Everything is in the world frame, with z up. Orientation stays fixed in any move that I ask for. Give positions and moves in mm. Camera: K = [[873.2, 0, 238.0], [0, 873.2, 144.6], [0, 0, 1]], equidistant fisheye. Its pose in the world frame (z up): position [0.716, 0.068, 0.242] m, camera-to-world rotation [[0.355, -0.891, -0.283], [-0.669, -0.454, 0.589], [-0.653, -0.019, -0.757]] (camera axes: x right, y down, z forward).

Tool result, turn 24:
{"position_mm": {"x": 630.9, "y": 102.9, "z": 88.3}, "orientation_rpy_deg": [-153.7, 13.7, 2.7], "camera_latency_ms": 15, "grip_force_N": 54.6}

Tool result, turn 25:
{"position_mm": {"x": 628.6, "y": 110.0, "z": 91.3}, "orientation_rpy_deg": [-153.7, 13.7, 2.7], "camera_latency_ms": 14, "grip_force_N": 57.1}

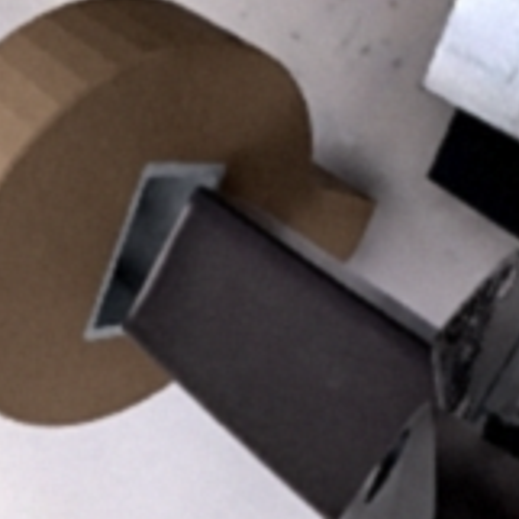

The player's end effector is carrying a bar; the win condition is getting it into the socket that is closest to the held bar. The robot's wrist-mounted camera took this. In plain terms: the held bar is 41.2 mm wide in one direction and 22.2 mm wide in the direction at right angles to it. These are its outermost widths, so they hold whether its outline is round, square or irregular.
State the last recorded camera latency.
14 ms

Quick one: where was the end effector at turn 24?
{"x": 630.9, "y": 102.9, "z": 88.3}
